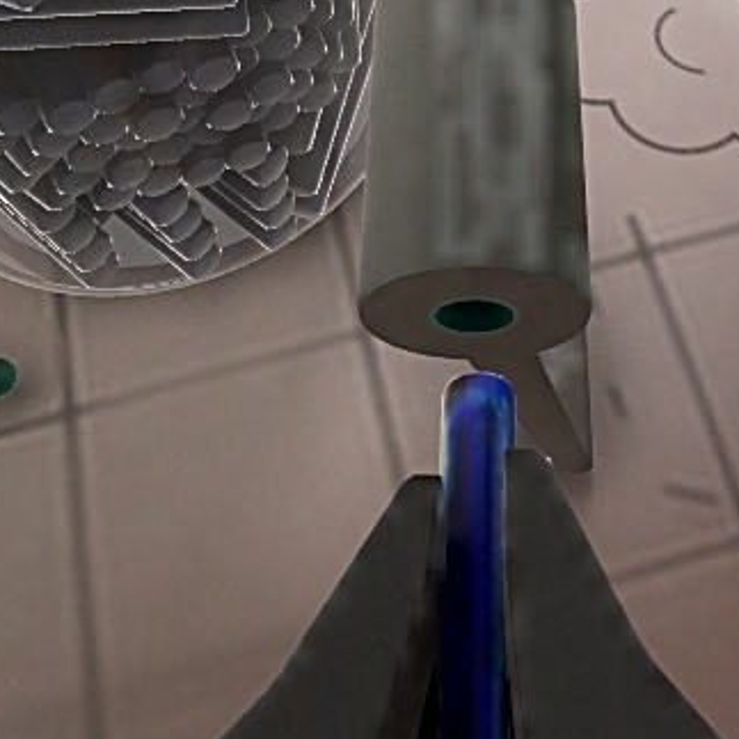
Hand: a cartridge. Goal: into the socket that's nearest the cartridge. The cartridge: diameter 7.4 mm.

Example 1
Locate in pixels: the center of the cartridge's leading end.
x=478, y=390
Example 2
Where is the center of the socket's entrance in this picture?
x=474, y=316
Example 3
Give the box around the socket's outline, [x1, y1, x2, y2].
[434, 300, 514, 332]
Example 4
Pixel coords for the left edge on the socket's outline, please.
x=434, y=316
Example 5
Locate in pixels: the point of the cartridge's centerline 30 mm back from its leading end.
x=477, y=695
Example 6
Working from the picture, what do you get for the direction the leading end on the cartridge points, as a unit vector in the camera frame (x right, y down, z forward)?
[0.00, -0.66, 0.75]
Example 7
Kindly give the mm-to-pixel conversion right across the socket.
8.9
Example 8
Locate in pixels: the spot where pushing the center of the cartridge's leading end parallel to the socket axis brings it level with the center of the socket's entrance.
x=478, y=284
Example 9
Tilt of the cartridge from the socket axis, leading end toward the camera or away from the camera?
Away
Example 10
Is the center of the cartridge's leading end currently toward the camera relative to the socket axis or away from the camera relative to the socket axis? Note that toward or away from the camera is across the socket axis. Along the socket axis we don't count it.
Toward
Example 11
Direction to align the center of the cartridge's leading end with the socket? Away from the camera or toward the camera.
Away
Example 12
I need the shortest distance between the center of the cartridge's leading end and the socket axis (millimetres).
8.6 mm
